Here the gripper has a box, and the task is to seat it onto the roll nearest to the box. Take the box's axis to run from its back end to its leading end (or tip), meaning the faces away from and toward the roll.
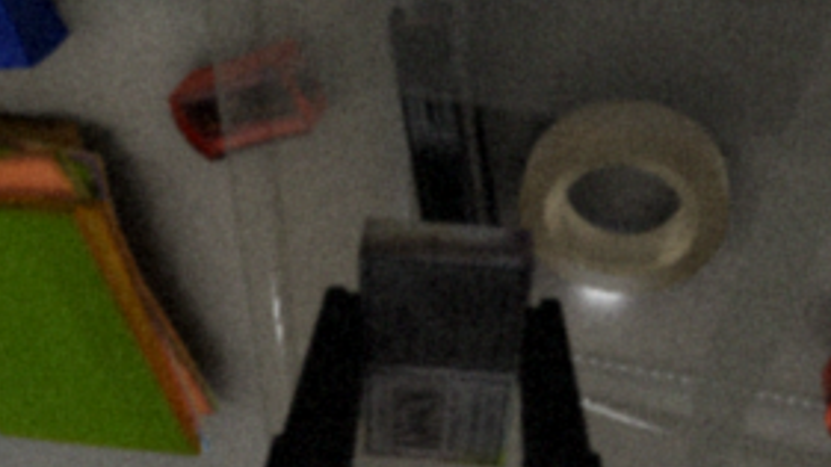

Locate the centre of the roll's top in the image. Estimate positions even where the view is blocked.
(619, 219)
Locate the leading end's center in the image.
(442, 332)
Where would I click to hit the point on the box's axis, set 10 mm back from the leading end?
(438, 370)
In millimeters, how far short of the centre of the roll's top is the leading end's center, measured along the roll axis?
48.0 mm
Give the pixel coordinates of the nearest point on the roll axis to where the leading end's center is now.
(600, 374)
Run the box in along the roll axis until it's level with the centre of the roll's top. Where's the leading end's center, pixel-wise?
(488, 185)
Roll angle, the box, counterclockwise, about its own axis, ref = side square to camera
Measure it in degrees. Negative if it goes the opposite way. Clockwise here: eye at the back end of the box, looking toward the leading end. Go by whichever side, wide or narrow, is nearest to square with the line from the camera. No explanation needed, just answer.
1
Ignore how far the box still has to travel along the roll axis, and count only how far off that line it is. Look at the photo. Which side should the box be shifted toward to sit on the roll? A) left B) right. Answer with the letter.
B
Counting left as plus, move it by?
-30.7 mm
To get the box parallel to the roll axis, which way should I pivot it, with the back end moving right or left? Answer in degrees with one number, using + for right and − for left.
-9
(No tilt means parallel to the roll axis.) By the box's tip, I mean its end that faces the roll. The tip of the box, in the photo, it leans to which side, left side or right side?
left
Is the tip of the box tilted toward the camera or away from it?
away
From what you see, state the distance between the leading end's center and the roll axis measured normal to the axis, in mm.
30.7
